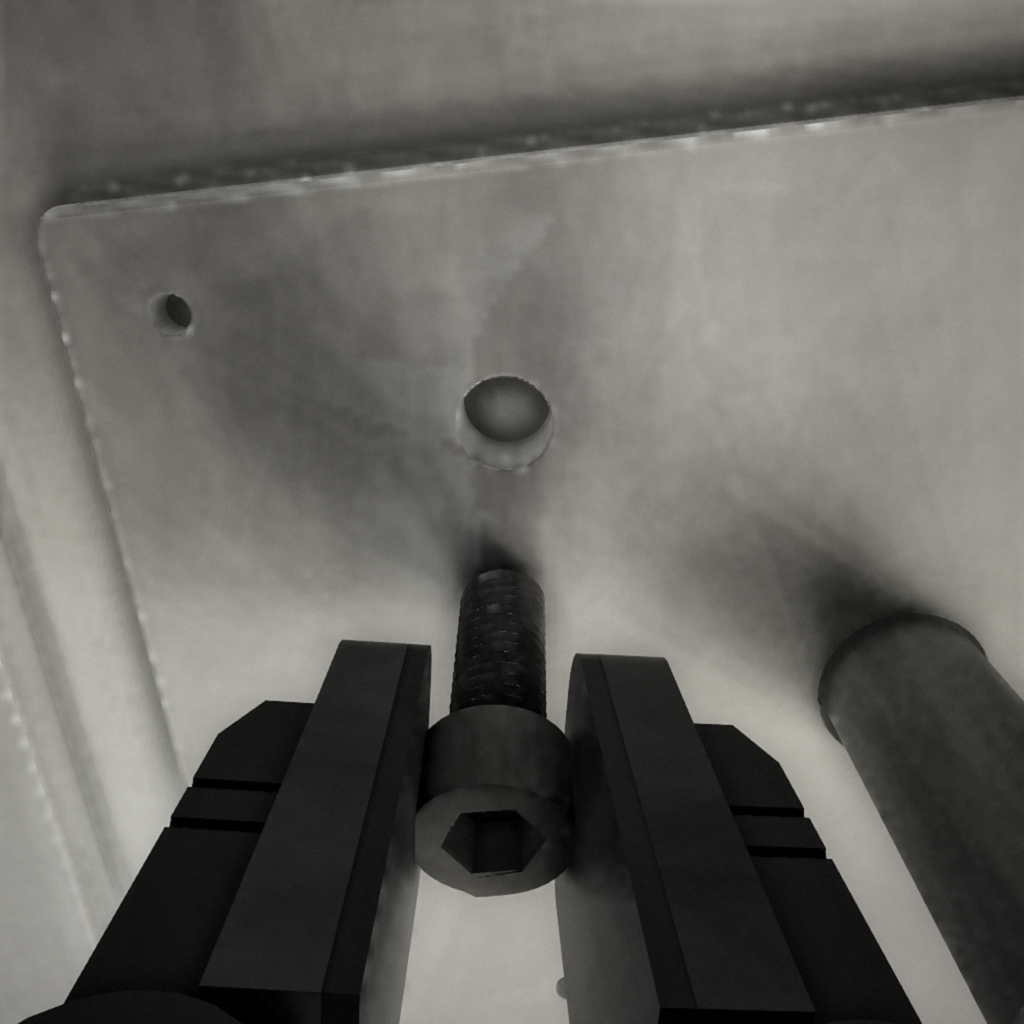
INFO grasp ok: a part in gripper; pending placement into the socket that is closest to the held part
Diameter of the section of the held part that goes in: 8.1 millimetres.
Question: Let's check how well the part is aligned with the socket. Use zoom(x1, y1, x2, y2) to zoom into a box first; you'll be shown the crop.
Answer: zoom(350, 260, 970, 880)
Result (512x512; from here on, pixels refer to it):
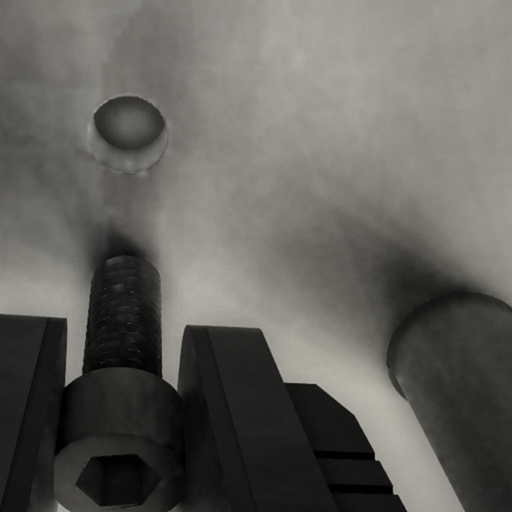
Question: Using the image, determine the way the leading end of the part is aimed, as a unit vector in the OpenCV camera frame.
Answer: [0.02, -0.55, 0.84]
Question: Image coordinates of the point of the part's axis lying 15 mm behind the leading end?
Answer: (122,373)
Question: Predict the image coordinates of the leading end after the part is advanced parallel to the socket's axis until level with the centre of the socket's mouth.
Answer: (126,273)
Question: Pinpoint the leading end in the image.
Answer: (126,282)
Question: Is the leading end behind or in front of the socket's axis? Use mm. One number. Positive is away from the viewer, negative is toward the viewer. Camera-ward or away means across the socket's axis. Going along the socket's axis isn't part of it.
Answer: 17.2
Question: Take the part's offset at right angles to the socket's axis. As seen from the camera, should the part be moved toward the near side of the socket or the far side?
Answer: near
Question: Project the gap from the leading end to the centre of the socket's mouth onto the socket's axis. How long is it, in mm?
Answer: 2.2 mm
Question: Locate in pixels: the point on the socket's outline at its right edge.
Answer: (166,138)
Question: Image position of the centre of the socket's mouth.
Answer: (127,135)
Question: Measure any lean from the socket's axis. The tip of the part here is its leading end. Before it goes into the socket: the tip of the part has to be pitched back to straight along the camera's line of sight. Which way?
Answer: Away from the lens
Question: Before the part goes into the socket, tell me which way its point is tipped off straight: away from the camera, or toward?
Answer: Toward
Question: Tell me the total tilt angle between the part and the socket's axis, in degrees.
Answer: 12°
